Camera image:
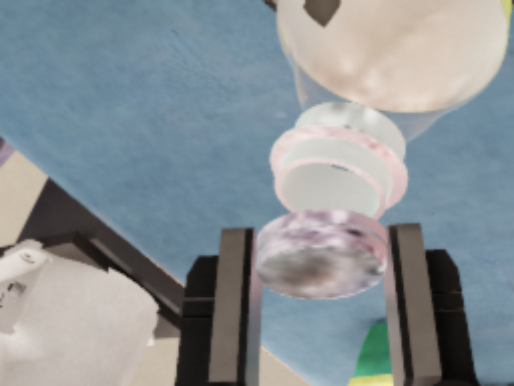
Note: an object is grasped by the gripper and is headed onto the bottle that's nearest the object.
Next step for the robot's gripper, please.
Swing the object's back end 15° to the left and 3° nearer to the camera, pivoting on its leading end. Shift the object 1.0 mm to the left and 3.8 mm nearer to the camera. Then slide it straight on.
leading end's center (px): (322, 241)
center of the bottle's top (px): (329, 196)
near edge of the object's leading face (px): (332, 207)
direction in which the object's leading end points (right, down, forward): [-0.03, -0.89, 0.45]
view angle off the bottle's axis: 54°
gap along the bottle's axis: 9.0 mm
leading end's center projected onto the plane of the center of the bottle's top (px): (331, 207)
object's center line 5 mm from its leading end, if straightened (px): (317, 260)
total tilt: 15°
